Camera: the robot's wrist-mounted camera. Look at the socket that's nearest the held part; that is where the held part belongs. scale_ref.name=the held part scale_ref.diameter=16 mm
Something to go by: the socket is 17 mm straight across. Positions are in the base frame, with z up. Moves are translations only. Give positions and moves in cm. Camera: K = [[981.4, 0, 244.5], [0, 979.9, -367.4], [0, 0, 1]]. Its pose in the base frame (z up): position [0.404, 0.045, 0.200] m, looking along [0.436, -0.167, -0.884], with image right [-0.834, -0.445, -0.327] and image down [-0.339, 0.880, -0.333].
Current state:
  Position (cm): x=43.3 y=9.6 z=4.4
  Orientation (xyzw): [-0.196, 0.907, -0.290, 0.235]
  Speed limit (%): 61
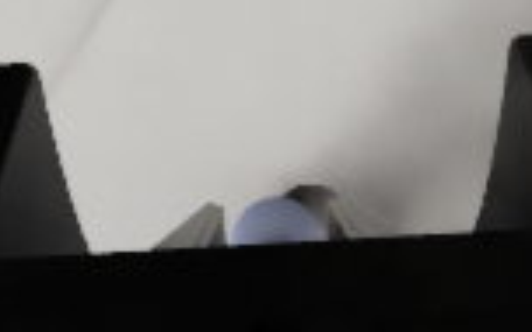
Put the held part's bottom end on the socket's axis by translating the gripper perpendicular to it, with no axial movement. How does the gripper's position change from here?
x=-0.4 y=-0.3 z=0.0
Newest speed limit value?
61%
